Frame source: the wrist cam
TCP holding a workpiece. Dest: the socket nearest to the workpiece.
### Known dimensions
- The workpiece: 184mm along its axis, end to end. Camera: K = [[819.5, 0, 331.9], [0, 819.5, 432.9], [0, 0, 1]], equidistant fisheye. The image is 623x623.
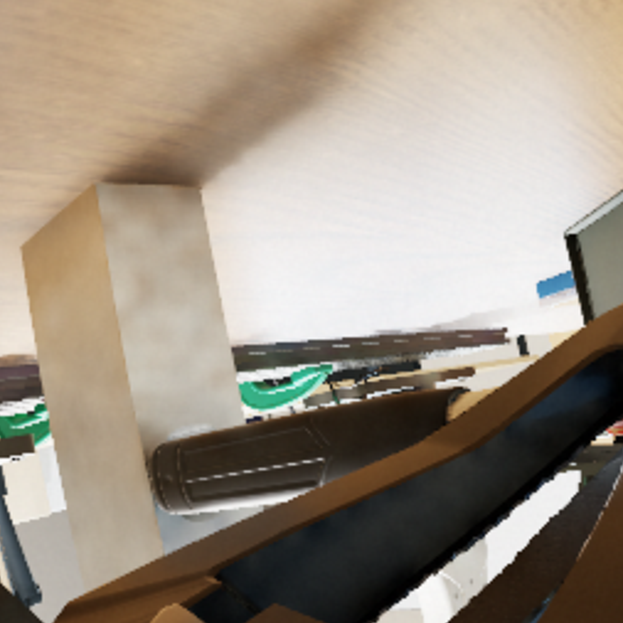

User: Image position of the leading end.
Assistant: [167, 479]
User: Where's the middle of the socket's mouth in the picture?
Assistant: [200, 472]
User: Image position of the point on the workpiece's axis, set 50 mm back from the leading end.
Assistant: [321, 452]
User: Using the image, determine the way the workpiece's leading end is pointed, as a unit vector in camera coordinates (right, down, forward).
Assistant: [-0.69, 0.14, 0.71]
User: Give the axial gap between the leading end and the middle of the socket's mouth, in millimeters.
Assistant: 0.1 mm
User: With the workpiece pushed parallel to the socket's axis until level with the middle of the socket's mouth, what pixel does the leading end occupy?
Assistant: [167, 479]
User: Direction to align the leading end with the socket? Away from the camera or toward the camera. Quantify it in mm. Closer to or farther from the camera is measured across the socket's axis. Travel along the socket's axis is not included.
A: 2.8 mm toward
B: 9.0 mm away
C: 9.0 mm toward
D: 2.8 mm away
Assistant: B
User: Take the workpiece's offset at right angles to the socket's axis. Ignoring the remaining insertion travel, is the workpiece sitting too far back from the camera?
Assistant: No.
